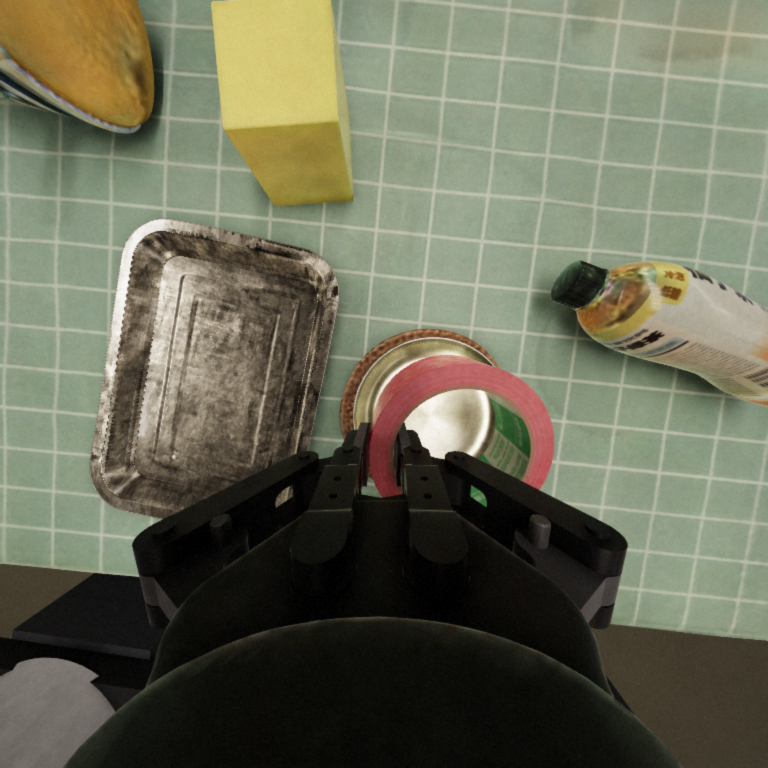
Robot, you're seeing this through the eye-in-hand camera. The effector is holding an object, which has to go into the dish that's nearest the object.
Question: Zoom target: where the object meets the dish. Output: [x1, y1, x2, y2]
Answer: [320, 250, 640, 570]
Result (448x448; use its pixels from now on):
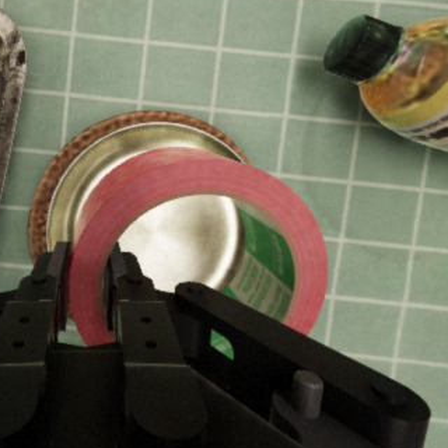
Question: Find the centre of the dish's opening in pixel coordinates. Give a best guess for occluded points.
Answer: [158, 235]
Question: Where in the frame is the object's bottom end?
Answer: [171, 245]
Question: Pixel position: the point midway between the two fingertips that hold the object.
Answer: [87, 268]
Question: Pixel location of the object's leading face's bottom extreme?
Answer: [166, 333]
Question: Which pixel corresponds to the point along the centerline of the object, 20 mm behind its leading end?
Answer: [182, 263]
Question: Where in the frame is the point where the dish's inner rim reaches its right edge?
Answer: [267, 235]
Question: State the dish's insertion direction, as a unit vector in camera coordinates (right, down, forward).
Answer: [0.01, -0.06, 1.00]
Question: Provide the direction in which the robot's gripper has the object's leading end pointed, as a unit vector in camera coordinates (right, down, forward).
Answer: [0.00, -0.22, 0.97]
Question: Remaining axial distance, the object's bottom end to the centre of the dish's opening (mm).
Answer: Hard to tell from this far: roughly 14 to 37 mm. A closer look would help.
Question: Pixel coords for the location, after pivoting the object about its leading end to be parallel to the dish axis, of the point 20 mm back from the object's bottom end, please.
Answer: [182, 256]
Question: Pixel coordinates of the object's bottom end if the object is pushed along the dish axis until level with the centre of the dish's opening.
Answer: [158, 233]
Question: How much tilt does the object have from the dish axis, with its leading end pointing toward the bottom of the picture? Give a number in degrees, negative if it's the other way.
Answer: -10
